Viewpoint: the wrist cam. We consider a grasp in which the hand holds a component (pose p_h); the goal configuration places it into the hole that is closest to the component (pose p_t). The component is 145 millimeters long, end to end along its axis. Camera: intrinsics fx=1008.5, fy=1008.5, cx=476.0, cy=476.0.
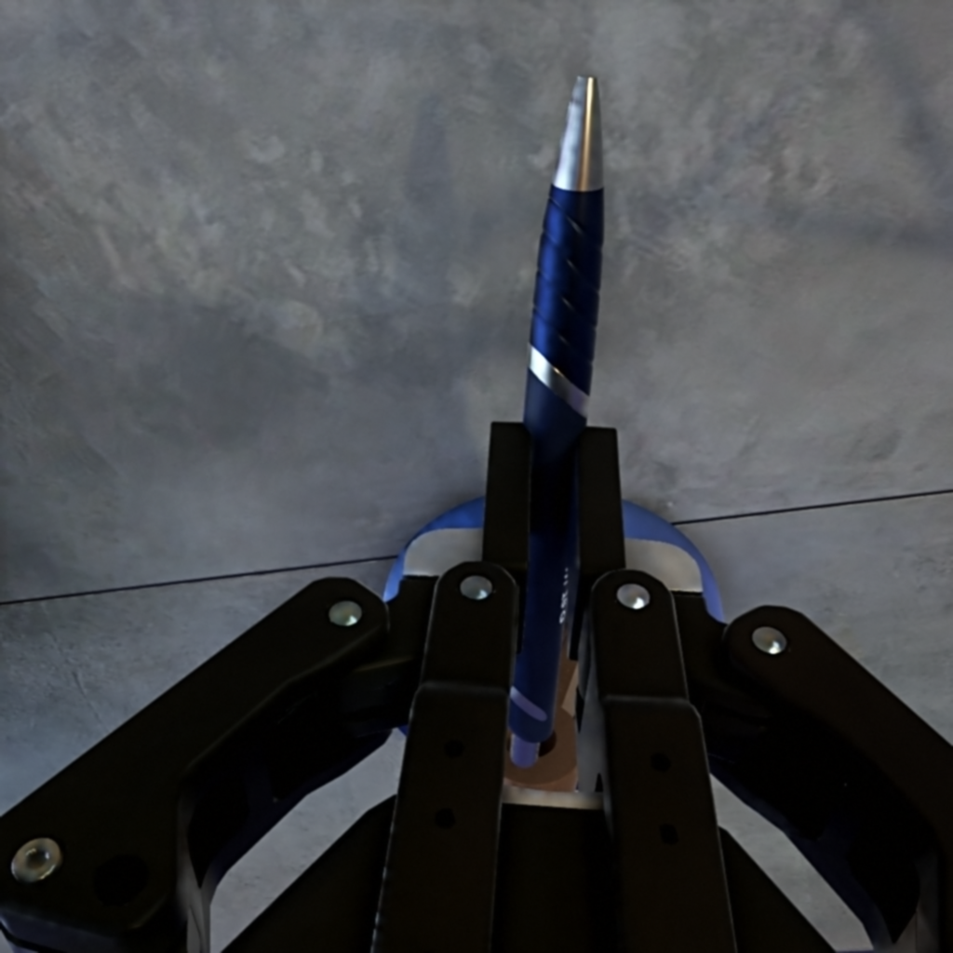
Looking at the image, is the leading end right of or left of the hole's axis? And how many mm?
Left, 0.6 mm
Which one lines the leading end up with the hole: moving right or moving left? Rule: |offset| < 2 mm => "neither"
neither
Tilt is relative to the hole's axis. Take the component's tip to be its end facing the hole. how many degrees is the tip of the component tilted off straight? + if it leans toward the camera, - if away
+4°
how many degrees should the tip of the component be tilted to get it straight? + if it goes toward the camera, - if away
-4°
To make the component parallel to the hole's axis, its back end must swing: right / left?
Right
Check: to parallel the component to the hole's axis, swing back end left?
No
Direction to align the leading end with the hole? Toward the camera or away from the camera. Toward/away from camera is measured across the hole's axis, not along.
Away
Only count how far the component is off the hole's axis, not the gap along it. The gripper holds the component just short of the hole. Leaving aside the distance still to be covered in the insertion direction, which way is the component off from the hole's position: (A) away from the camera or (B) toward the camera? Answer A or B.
B
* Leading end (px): (523, 759)
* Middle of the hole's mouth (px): (529, 738)
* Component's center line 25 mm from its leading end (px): (531, 678)
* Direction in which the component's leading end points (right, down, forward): [-0.04, 0.84, 0.54]
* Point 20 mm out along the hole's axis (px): (538, 682)
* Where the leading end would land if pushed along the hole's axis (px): (520, 782)
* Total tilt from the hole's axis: 5°
